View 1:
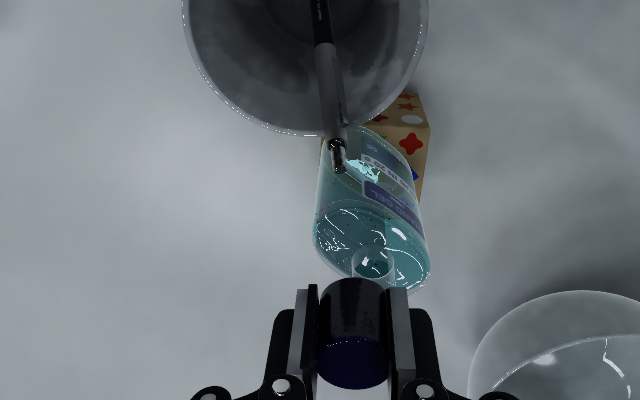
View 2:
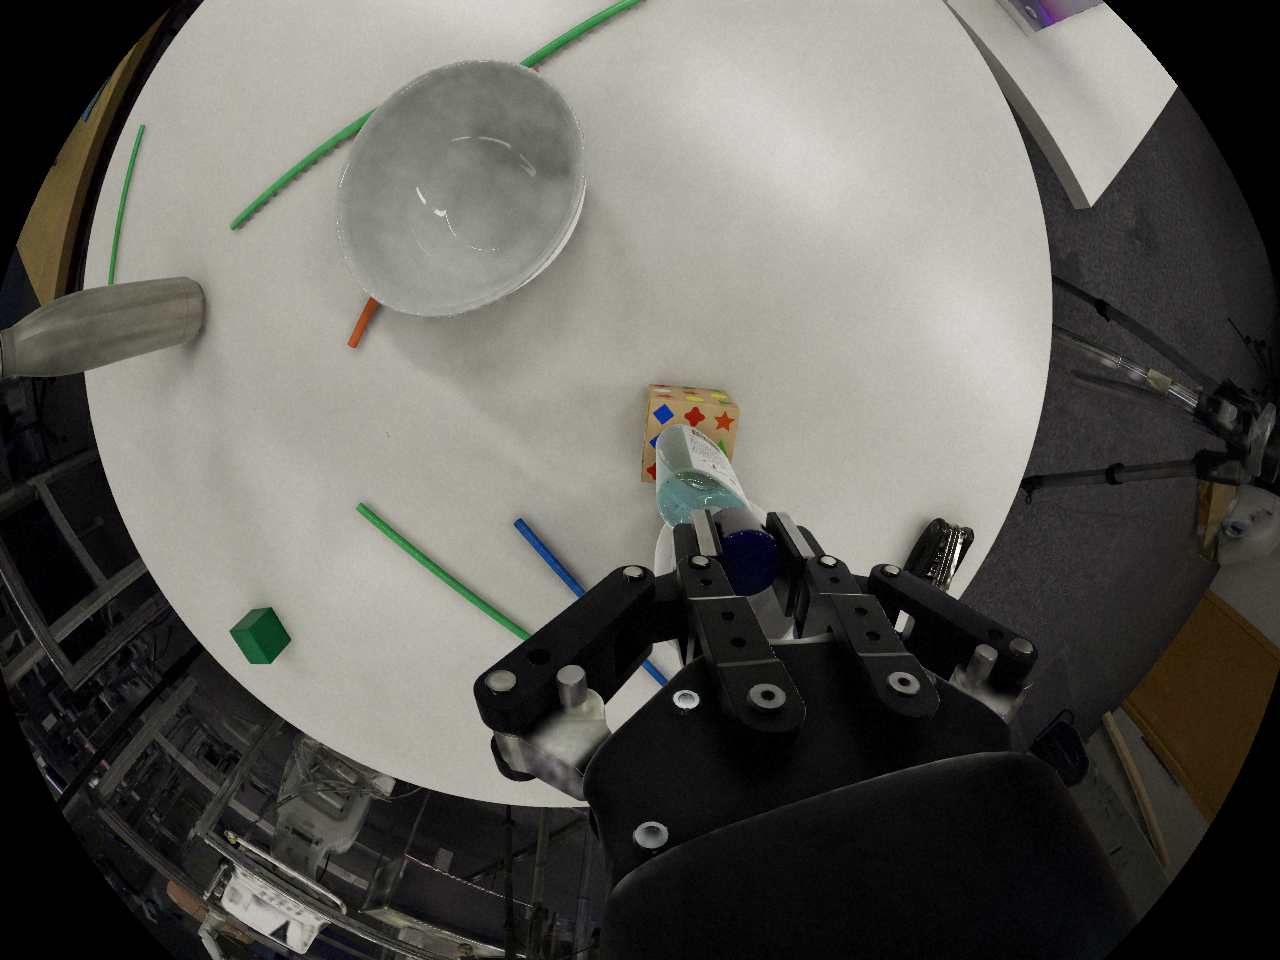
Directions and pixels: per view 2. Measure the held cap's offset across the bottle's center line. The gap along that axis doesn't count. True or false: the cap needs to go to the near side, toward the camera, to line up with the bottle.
False
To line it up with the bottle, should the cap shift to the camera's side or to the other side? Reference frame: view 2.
the other side
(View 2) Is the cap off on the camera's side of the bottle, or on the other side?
the camera's side
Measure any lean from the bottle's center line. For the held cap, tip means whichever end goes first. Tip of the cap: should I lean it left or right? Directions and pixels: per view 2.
Right.
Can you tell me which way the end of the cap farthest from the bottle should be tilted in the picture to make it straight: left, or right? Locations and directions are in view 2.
Left
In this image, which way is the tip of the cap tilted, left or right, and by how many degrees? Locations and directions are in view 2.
Left, 3 degrees
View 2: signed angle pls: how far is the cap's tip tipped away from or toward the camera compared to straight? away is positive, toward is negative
+6°
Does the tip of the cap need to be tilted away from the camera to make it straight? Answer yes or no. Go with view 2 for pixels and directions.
no
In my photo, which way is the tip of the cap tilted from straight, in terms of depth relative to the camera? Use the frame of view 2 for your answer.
Away from the camera
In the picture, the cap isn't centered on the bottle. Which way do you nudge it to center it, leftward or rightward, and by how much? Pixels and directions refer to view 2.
Leftward, 7.2 mm
